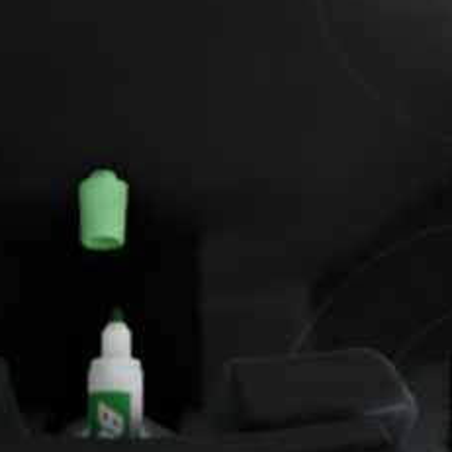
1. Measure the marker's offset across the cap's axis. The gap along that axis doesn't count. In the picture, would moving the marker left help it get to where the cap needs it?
Yes
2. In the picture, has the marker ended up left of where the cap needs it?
No
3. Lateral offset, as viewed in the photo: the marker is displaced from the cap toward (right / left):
Right
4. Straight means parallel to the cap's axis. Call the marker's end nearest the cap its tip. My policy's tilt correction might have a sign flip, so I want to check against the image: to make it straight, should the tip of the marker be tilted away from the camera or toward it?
The tip should be tilted toward the camera.
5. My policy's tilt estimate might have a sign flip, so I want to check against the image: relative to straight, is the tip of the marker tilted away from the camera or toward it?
The tip is tilted away from the camera.
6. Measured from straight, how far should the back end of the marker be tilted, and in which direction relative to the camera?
5°, away from the camera
